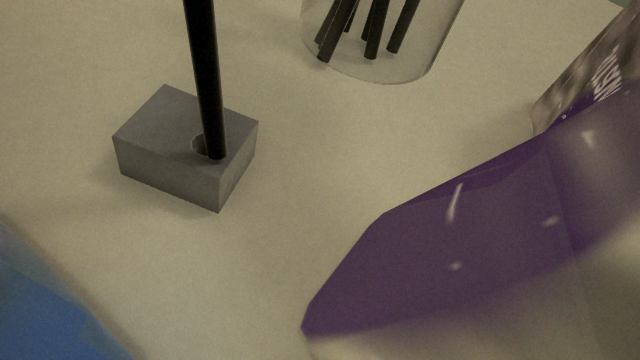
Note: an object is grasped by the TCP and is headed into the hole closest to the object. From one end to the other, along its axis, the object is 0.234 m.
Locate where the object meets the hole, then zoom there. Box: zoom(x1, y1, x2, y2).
zoom(170, 80, 280, 190)
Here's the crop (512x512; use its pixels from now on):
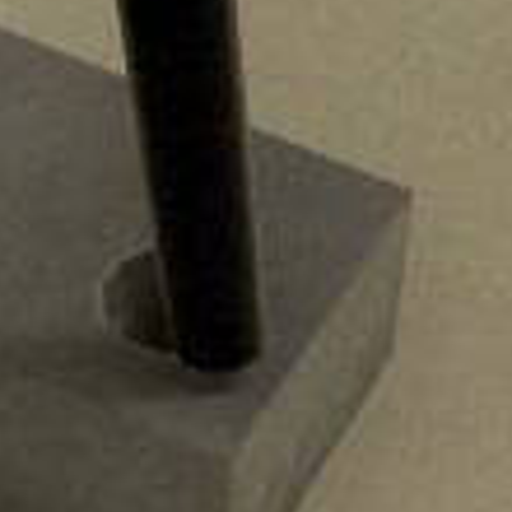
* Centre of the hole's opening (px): (178, 299)
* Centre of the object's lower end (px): (219, 334)
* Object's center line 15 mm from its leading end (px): (203, 212)
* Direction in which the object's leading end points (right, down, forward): [-0.11, 0.61, 0.78]
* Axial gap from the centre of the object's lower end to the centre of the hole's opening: 3 mm
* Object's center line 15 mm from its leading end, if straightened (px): (222, 213)
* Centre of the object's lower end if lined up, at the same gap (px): (178, 277)
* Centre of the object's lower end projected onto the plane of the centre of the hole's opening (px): (218, 356)

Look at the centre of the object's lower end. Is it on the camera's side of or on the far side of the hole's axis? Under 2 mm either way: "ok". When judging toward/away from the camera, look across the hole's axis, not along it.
Camera's side

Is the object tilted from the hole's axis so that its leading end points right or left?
Right

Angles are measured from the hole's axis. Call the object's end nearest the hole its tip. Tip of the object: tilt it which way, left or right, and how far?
6° to the left
